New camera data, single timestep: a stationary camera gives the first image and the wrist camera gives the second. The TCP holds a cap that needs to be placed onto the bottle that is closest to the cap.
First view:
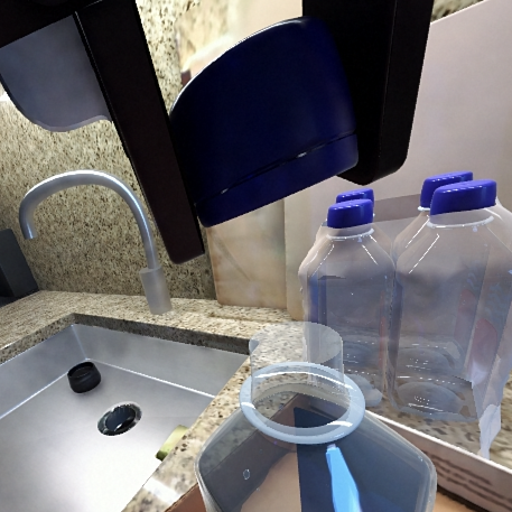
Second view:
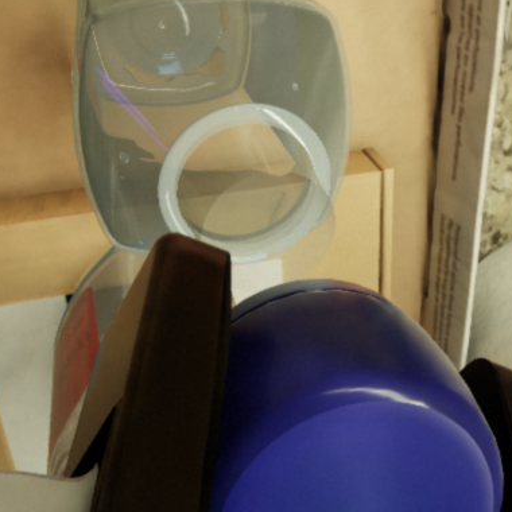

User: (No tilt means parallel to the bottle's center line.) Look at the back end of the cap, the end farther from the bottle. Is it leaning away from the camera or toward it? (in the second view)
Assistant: Toward it
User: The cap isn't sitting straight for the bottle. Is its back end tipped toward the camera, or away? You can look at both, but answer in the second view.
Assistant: Toward
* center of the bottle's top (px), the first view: (293, 341)
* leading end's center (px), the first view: (273, 199)
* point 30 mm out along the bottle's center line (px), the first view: (285, 225)
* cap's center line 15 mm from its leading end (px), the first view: (250, 119)
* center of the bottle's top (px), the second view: (270, 234)
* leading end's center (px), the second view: (306, 394)
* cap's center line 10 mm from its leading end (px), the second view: (326, 445)
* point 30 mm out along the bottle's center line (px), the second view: (326, 347)
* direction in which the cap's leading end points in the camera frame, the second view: [-0.23, -0.25, 0.94]
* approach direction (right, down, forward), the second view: [-0.30, -0.42, 0.86]
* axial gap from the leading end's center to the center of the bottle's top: 36.3 mm
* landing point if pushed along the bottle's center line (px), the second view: (243, 243)
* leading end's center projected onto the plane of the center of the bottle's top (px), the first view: (285, 350)
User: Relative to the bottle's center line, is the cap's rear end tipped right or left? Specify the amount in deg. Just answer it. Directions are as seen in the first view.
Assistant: left, 11°
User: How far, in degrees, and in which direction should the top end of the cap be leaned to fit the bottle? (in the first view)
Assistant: 11° to the right
